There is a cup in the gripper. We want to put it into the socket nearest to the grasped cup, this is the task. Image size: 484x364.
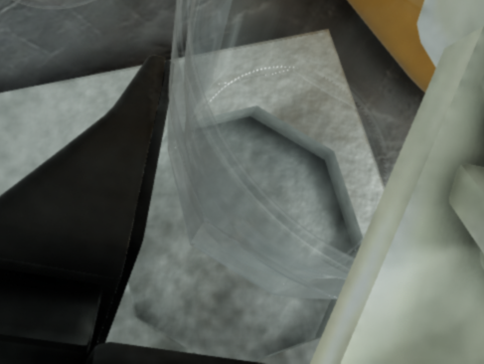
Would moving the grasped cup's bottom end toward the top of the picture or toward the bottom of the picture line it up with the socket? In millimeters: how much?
Down, 13.1 mm
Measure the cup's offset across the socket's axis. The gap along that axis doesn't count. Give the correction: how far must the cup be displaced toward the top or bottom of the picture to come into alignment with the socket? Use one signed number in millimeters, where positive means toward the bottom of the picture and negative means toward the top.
+13.1 mm
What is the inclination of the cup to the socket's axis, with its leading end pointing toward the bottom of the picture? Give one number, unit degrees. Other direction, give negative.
1
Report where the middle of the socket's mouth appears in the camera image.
(243, 226)
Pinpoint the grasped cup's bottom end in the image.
(281, 171)
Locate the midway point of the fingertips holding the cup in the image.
(316, 115)
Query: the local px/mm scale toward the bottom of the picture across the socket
3.8
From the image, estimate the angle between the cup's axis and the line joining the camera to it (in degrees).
22°
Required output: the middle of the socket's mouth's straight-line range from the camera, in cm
20.7 cm
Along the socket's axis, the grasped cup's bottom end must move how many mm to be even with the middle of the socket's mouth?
Hard to tell from nearly end-on: about 0 to 15 mm. A side view would help.
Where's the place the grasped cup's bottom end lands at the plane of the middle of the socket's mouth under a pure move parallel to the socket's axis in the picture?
(272, 180)
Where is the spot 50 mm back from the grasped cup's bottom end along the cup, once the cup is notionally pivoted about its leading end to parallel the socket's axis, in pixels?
(334, 114)
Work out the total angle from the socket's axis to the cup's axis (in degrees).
2°
